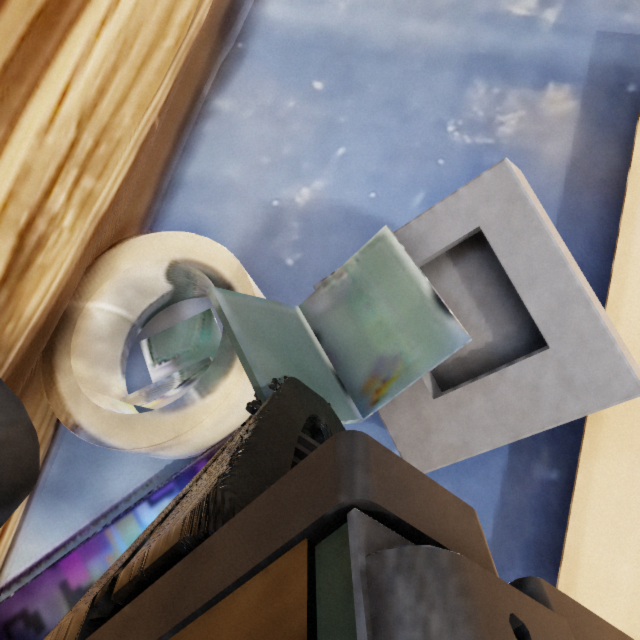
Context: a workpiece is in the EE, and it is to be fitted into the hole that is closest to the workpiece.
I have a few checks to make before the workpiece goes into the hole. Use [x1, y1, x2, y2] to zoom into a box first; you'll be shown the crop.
[260, 90, 640, 470]
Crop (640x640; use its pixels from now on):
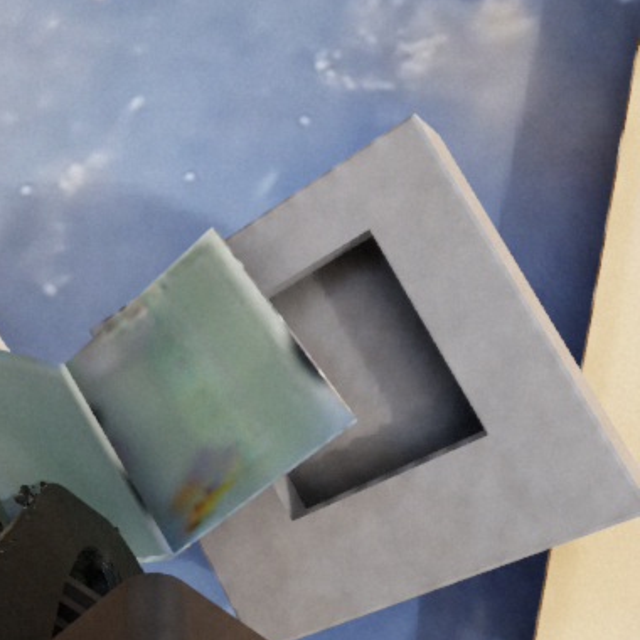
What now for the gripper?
Tilt the workpiece's tail end 14° down in the image, pivoting on its leading end. Roll it 11° clockwise, as seen from its tail end. Shift the workpiece 7.2 mm down in the image and 15.7 mm toward the camera. Then slide it straight in.
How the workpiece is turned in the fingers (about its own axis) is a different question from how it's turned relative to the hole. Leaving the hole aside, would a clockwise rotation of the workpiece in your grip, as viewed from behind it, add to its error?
Yes
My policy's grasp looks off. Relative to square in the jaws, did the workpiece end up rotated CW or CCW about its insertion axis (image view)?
CW
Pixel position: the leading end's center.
(194, 393)
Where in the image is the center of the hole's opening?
(329, 381)
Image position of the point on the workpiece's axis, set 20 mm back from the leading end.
(138, 380)
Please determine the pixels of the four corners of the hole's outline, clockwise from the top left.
(193, 336), (369, 229), (488, 434), (292, 521)
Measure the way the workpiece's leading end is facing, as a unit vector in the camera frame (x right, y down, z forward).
[0.56, 0.12, 0.82]
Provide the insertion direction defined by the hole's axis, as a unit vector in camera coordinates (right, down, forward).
[0.50, -0.12, 0.86]
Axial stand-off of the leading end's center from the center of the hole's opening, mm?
30.2 mm
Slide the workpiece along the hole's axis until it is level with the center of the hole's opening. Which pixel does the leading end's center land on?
(249, 375)
